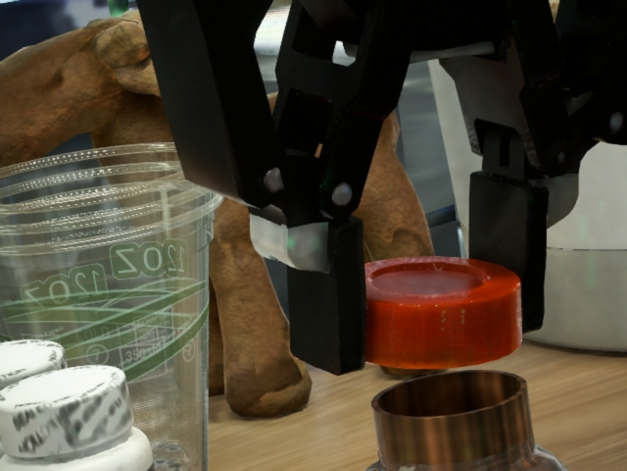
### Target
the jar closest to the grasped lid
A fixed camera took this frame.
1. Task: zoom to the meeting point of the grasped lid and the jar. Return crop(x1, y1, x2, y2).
crop(230, 171, 530, 471)
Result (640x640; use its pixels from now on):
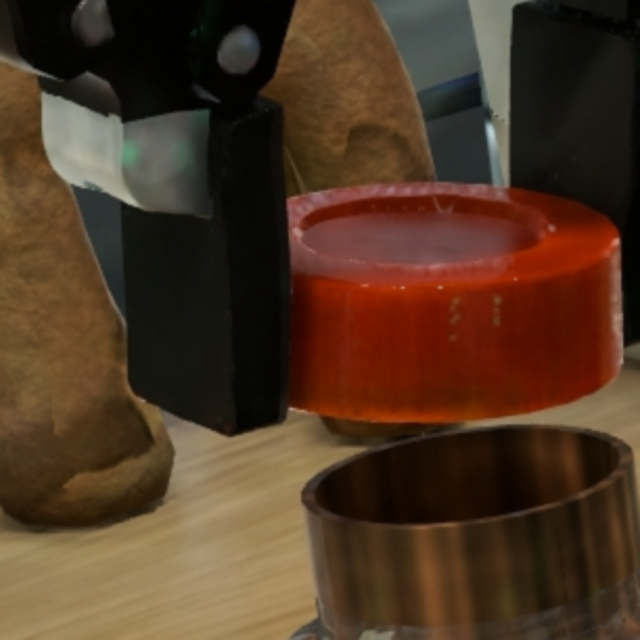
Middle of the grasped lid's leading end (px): (423, 363)
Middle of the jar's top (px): (466, 474)
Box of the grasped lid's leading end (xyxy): [224, 307, 622, 424]
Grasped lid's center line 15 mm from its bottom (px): (421, 232)
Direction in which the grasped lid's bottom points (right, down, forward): [0.02, 0.97, 0.25]
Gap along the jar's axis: 1.21 cm
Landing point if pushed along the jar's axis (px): (438, 467)
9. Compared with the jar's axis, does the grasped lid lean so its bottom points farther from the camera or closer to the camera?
Farther
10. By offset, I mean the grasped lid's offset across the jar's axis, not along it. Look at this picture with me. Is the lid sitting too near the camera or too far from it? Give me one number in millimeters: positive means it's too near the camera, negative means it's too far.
-4.3 mm
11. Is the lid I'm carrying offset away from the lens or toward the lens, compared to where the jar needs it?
It's offset away from the lens.
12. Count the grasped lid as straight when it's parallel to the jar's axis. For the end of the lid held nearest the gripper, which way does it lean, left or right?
right
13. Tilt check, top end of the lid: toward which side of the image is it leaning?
Right
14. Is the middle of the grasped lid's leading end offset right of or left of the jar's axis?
Left
